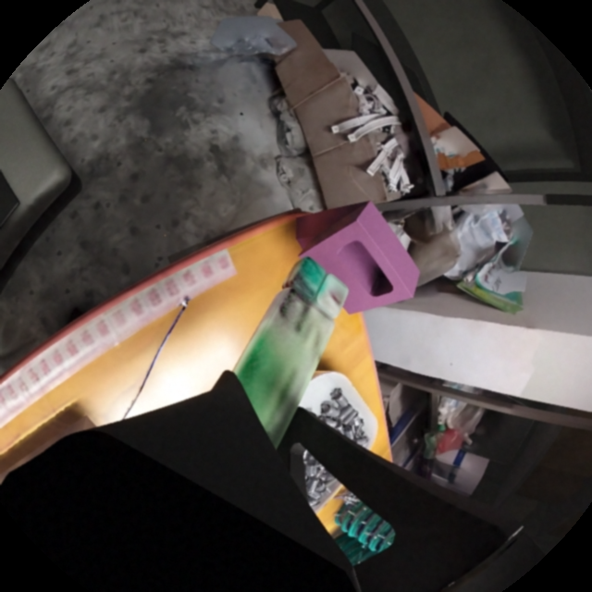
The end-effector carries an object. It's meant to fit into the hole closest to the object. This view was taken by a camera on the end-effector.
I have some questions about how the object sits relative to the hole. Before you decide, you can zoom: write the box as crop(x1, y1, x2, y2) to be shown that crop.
crop(200, 130, 520, 450)
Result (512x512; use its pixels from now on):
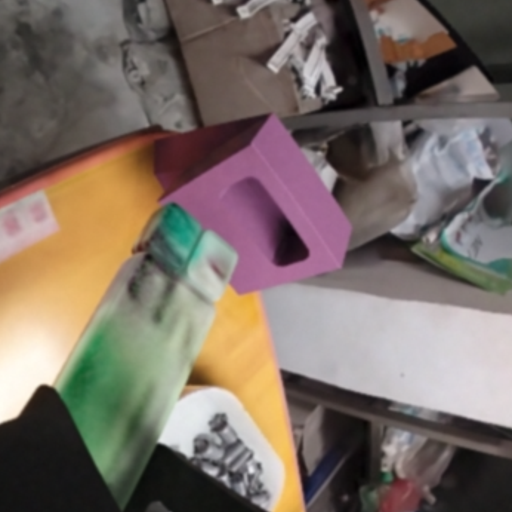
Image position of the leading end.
(200, 230)
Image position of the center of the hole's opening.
(265, 225)
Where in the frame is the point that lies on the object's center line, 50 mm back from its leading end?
(116, 395)
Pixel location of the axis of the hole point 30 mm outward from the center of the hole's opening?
(224, 301)
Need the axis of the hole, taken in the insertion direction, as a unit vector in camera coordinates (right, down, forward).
[0.50, -0.66, 0.55]
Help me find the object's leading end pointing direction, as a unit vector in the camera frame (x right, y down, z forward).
[0.43, -0.79, 0.45]
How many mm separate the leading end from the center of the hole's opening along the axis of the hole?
10.5 mm
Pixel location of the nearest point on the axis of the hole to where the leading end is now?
(253, 248)
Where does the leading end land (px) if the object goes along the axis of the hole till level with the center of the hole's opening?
(215, 208)
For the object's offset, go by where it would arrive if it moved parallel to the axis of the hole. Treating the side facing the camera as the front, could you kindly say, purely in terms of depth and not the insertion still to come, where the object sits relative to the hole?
Behind it
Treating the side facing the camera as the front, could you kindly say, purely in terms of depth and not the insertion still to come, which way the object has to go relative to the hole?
Toward the front
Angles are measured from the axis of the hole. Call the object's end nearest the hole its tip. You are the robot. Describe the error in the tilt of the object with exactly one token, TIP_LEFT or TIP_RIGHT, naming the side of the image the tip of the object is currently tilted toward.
TIP_LEFT
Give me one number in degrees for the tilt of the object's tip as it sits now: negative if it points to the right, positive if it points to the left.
+7°
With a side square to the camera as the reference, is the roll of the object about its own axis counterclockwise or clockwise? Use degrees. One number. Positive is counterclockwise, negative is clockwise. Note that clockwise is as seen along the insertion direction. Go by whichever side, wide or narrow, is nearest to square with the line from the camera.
-23
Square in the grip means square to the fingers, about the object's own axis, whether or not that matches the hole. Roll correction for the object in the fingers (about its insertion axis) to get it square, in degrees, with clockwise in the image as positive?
-3°
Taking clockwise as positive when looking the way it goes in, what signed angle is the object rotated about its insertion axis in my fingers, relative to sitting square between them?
3°
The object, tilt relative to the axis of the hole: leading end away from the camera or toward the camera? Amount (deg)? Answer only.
Toward, 8°
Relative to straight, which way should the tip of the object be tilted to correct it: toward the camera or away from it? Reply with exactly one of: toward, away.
away
